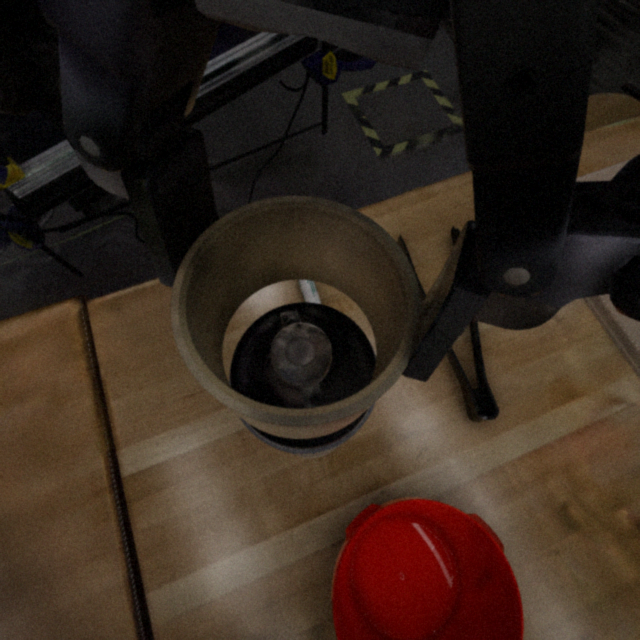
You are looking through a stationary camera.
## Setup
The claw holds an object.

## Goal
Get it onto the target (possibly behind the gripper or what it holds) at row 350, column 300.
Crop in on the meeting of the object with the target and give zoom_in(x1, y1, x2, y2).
zoom_in(190, 220, 470, 500)
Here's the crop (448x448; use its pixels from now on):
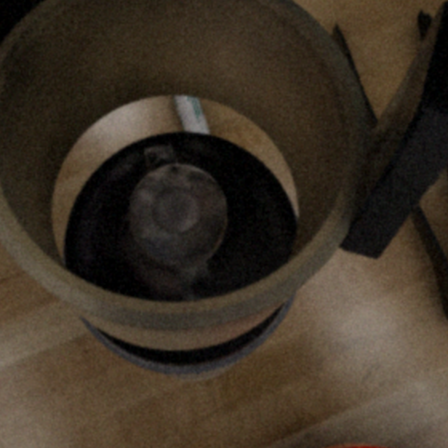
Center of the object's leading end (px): (176, 205)
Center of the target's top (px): (177, 208)
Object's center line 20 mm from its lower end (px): (175, 176)
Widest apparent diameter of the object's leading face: 280 px
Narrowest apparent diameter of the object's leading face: 267 px
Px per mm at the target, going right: 4.2
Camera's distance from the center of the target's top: 14.5 cm
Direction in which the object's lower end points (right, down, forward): [-0.04, 0.36, 0.93]
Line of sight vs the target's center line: 16 deg
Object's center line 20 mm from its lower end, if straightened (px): (171, 176)
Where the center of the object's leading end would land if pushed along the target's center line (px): (177, 211)
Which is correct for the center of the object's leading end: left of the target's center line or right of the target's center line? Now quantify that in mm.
0.1 mm left
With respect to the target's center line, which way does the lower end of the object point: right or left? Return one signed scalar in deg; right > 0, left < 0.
-2
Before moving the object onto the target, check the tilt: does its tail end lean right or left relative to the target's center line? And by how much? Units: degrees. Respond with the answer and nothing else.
2 deg right
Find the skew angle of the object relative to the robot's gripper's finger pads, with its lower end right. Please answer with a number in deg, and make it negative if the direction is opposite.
-2
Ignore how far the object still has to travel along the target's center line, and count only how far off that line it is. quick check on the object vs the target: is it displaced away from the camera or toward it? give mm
toward the camera, 0.6 mm
